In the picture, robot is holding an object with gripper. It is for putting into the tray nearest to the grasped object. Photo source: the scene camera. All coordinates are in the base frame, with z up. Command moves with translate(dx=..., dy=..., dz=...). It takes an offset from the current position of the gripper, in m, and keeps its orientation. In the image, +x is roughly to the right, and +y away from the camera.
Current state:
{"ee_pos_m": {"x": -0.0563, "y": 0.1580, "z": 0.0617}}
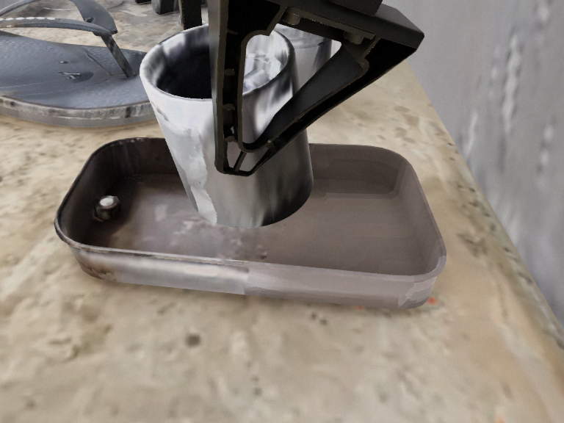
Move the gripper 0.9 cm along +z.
translate(dx=0.0000, dy=0.0000, dz=0.0090)
